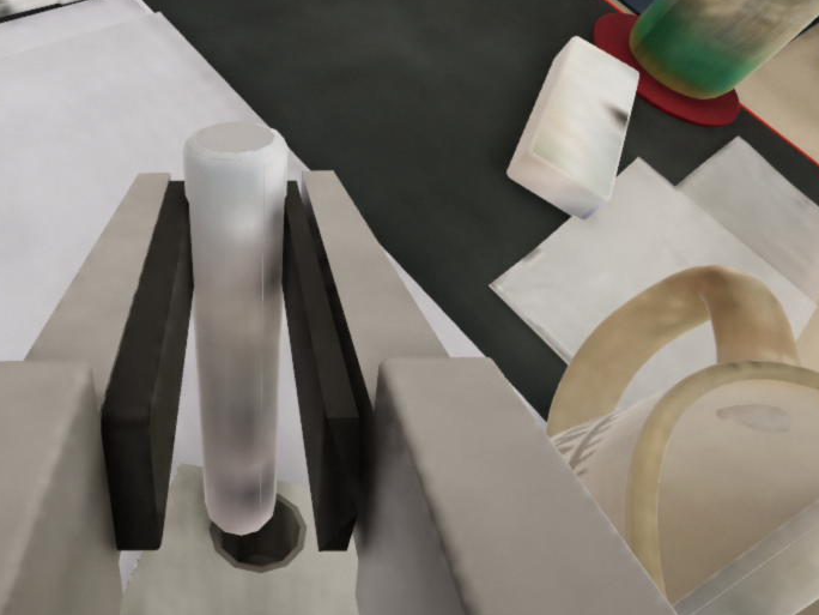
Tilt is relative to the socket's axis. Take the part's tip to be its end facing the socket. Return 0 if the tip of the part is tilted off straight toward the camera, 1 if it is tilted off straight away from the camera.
1

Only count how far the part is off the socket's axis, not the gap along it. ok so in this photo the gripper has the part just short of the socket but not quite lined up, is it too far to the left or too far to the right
too far to the left

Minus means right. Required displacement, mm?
-3.0 mm

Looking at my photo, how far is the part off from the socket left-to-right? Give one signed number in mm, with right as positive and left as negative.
-3.0 mm
